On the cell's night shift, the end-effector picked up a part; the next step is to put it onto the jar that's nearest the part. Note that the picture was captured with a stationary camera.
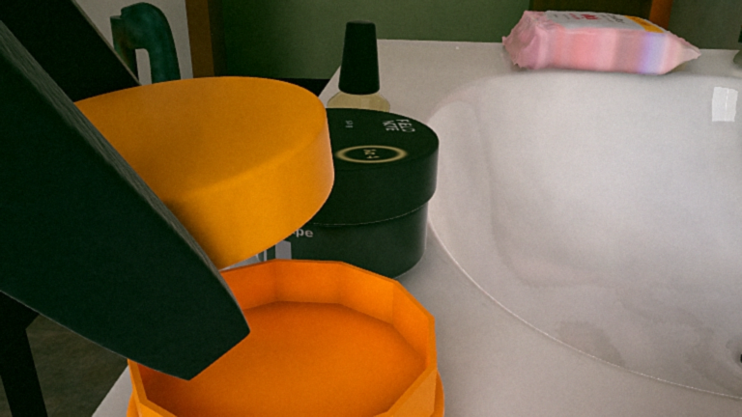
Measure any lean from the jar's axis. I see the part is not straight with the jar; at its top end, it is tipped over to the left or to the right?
It is tipped to the left.
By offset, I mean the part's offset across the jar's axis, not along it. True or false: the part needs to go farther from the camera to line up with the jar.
False
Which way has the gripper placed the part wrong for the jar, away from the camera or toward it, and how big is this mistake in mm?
Away from the camera, 18 mm.
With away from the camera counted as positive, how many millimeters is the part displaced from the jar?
18 mm
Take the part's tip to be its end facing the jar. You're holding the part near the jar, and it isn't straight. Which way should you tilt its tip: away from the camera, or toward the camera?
toward
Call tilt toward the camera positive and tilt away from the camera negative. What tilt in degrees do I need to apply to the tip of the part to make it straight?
+2°
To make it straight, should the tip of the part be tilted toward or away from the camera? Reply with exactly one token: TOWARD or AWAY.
TOWARD
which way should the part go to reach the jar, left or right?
right
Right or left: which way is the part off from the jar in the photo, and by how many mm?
Left, 23 mm
